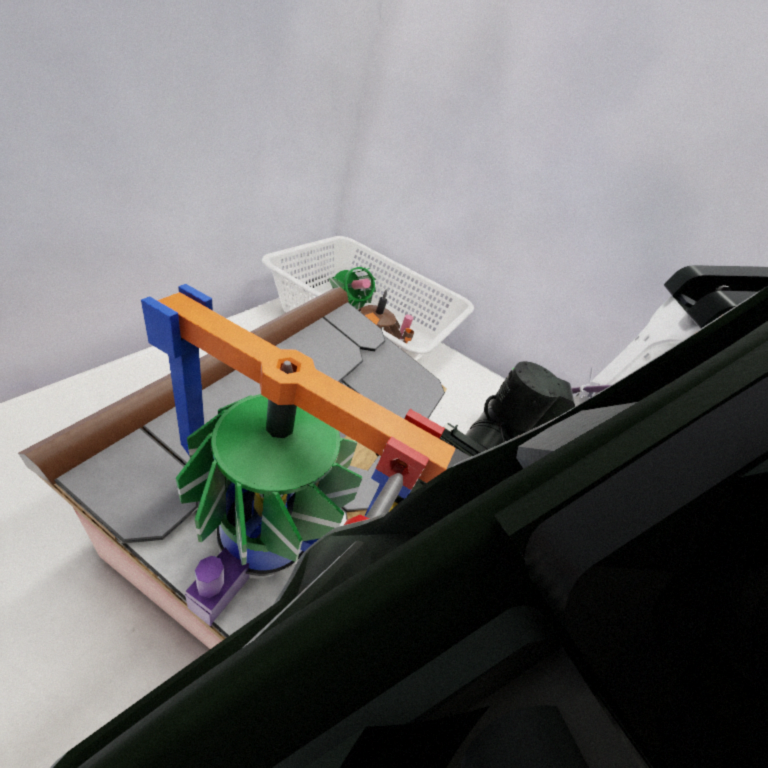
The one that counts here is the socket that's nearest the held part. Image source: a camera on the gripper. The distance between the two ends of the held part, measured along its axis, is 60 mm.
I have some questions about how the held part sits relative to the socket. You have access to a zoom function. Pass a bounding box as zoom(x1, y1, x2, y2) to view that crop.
zoom(350, 440, 450, 540)
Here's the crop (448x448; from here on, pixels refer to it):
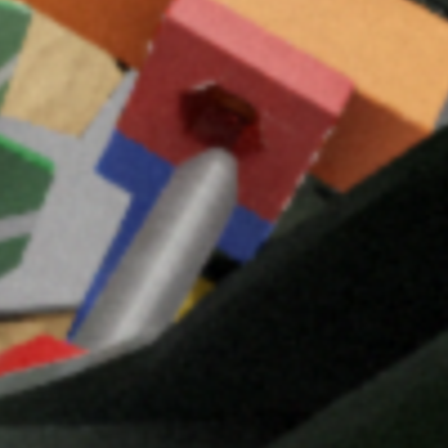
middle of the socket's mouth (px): (220, 122)
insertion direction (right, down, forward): [0.43, -0.50, 0.75]
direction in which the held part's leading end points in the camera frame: [0.36, -0.36, 0.86]
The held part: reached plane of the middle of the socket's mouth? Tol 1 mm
no
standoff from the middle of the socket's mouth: 6 mm
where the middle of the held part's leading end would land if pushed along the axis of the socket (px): (248, 114)
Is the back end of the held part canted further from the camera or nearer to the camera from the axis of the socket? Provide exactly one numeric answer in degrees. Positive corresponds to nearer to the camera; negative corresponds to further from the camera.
11
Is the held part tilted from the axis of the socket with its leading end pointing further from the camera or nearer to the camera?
further
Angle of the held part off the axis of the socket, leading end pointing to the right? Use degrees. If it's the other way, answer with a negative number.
0
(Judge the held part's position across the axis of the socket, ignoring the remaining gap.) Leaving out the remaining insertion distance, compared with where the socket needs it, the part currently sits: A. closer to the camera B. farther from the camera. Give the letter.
A
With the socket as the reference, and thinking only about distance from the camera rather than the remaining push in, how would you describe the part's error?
Closer to the camera than the target
